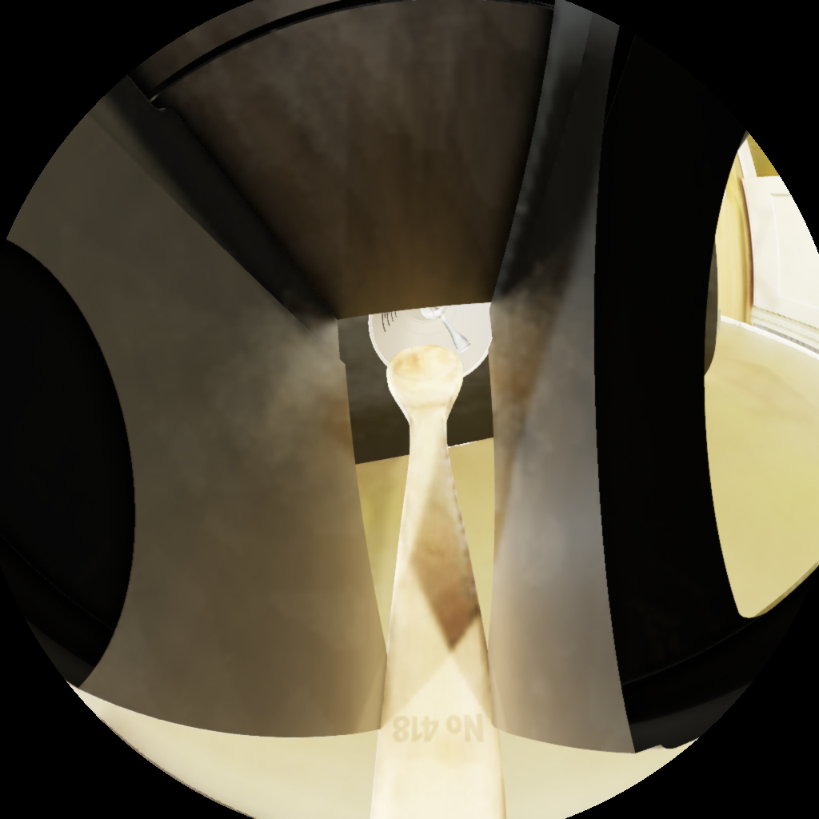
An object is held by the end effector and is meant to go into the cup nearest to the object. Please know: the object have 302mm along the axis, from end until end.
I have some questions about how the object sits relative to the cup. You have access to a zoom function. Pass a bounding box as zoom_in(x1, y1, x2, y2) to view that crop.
zoom_in(210, 190, 520, 500)
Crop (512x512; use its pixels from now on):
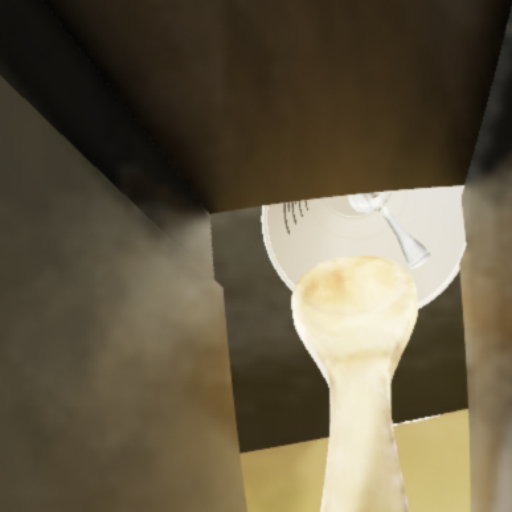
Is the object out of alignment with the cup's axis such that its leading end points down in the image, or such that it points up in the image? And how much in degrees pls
2° up
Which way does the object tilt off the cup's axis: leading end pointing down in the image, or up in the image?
Up
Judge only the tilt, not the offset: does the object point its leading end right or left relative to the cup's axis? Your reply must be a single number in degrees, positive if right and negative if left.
1
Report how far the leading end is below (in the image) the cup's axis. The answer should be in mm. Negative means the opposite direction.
17
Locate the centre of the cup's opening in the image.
(369, 222)
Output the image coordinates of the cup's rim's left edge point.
(266, 222)
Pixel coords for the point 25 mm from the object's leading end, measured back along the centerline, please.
(351, 279)
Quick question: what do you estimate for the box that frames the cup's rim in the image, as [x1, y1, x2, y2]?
[266, 120, 469, 317]
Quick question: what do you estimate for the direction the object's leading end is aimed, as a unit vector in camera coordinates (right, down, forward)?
[0.02, -0.46, 0.89]
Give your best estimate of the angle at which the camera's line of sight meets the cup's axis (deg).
10
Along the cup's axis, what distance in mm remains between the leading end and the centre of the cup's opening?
Hard to tell from nearly end-on: probably 0 to 13 mm. A look from the side would help.
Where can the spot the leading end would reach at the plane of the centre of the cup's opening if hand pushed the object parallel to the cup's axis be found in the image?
(350, 257)
